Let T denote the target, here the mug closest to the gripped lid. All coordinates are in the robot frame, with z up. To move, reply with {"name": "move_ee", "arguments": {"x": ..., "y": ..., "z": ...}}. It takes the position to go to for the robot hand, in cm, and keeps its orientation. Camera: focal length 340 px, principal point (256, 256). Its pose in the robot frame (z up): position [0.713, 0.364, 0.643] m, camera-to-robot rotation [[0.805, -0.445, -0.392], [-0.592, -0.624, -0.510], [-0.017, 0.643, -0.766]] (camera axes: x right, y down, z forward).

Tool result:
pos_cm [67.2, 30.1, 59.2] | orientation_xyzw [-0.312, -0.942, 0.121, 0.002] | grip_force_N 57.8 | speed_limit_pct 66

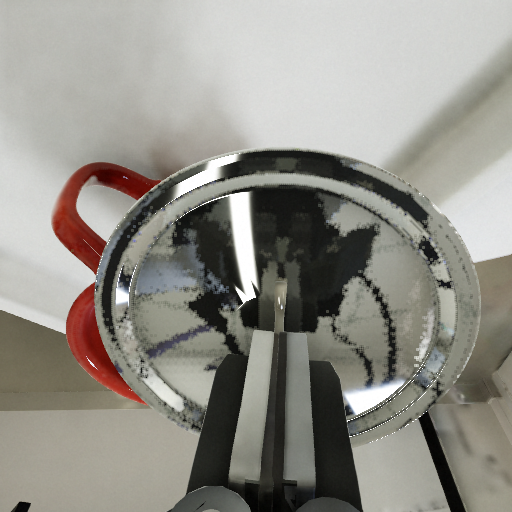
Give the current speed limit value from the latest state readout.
66%

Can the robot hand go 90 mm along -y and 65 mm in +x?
{"name": "move_ee", "arguments": {"x": 73.7, "y": 21.1, "z": 59.2}}

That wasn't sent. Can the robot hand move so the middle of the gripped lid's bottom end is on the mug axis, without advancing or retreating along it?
{"name": "move_ee", "arguments": {"x": 62.9, "y": 29.1, "z": 59.2}}
